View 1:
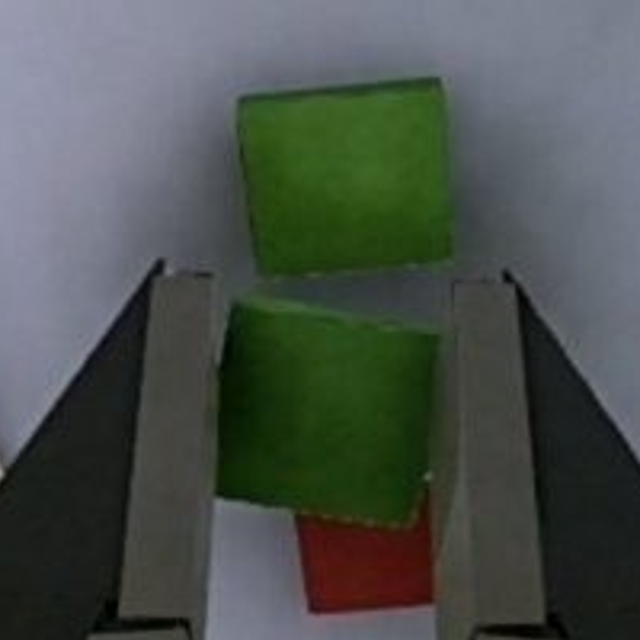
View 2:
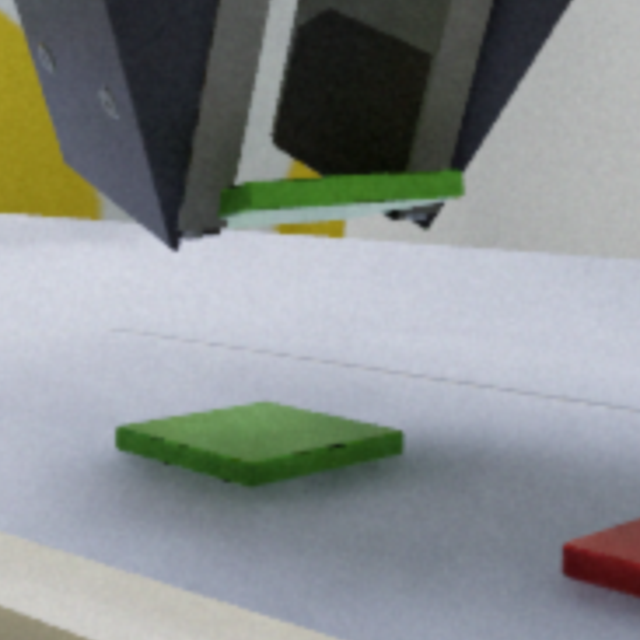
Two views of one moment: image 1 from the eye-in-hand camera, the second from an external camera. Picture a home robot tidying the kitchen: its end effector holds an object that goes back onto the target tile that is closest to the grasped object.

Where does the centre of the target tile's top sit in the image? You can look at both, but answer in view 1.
(348, 187)
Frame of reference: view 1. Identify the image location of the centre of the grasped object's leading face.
(325, 409)
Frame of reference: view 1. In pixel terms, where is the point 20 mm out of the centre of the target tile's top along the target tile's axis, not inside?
(355, 276)
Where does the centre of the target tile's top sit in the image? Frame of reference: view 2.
(258, 428)
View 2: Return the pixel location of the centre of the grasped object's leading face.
(307, 215)
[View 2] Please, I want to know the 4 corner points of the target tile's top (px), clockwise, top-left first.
(110, 425), (265, 400), (409, 430), (250, 463)
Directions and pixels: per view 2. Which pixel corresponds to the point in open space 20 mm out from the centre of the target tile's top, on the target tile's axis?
(258, 266)
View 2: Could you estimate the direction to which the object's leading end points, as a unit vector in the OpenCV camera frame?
[0.10, 1.00, -0.02]
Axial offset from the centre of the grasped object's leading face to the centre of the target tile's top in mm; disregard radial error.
27 mm
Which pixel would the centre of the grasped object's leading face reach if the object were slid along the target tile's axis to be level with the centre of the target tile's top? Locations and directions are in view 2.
(305, 452)
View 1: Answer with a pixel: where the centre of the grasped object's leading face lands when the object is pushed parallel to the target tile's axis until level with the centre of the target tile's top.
(320, 277)
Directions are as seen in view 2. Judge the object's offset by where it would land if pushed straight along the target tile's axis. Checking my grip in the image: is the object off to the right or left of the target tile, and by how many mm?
Right, 6 mm
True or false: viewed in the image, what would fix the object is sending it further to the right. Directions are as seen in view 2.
False
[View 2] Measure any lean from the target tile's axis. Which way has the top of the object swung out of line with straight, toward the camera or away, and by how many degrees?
Away from the camera, 6.5°
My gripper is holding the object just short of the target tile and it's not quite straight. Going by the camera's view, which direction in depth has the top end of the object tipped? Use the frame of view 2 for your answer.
Away from the camera
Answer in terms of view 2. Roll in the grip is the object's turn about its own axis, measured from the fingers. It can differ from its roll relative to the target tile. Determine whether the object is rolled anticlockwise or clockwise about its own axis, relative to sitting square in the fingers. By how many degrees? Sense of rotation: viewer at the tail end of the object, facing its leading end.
9.5° clockwise
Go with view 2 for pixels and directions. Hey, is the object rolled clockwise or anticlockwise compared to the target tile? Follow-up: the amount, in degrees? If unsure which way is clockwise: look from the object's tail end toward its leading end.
16.6° clockwise
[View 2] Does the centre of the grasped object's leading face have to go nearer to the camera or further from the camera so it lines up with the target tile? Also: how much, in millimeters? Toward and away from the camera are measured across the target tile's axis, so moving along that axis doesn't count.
13 mm further
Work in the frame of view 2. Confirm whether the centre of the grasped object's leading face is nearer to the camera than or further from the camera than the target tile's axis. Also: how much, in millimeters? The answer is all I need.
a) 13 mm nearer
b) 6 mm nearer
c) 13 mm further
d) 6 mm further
a
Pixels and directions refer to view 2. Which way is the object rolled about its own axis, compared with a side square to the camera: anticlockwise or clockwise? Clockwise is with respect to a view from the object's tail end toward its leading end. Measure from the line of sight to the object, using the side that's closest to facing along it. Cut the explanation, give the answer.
anticlockwise
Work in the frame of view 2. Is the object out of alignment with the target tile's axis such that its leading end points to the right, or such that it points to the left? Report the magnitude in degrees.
5.7° right
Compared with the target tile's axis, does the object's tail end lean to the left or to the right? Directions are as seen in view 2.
left
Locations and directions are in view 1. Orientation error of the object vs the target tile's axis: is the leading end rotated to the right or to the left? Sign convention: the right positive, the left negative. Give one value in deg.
0.0
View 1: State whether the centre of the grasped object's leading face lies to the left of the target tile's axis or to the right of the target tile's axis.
left
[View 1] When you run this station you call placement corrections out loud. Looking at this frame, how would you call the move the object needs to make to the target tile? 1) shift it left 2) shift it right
2
